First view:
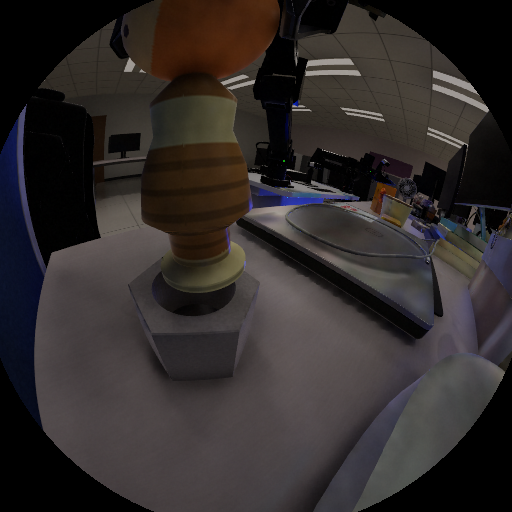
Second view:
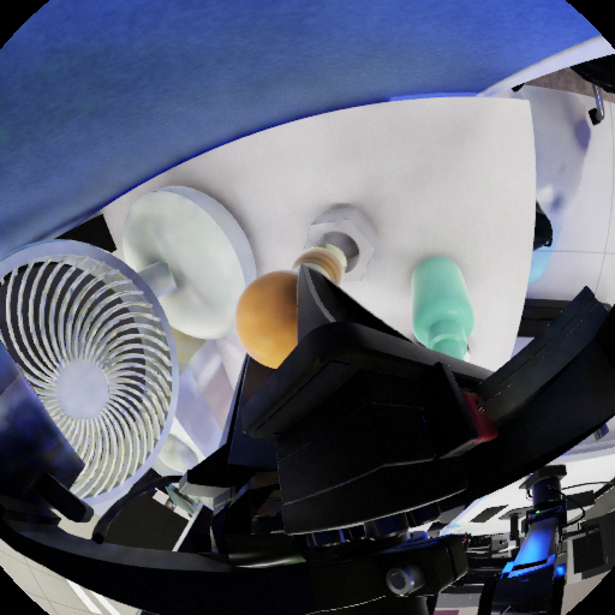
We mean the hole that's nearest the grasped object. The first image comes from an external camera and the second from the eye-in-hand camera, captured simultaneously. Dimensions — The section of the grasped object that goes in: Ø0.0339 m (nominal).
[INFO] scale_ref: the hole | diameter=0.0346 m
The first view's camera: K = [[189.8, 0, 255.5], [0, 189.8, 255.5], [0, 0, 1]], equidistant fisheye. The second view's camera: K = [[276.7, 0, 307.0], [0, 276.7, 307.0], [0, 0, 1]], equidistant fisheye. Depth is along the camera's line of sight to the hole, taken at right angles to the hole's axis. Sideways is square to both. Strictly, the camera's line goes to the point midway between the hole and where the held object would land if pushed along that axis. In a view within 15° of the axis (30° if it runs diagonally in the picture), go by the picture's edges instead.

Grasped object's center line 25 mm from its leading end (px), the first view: (195, 193)
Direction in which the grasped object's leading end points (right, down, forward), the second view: [0.29, -0.45, 0.85]
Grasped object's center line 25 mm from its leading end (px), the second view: (316, 274)
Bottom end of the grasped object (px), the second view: (325, 262)
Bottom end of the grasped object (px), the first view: (203, 263)
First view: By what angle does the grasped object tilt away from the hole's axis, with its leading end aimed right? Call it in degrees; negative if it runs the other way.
7
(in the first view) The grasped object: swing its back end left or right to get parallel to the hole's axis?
Right
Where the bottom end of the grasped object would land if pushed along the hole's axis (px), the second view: (329, 255)
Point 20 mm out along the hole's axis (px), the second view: (329, 264)
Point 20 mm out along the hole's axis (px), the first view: (192, 239)
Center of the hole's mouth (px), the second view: (336, 253)
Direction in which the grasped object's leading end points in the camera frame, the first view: [-0.03, 0.84, 0.54]
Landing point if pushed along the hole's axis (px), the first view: (203, 289)
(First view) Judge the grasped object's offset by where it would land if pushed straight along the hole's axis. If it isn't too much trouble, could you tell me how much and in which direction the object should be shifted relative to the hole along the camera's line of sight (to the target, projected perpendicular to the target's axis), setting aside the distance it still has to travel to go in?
3.9 mm away from the camera
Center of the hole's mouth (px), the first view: (193, 283)
